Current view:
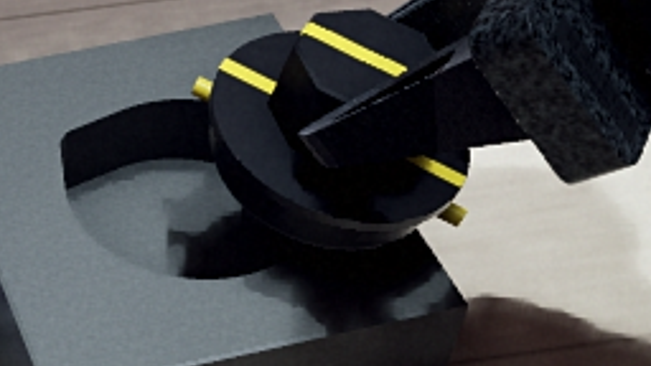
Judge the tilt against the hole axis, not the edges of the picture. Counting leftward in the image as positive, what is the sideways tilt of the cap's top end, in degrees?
-10.3°

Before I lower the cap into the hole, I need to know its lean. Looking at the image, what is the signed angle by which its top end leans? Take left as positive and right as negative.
-10.3°

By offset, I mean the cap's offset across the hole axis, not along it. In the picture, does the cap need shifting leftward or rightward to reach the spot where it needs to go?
It needs shifting leftward.

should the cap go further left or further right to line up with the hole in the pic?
further left

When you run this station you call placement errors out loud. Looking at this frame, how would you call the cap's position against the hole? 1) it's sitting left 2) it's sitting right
2
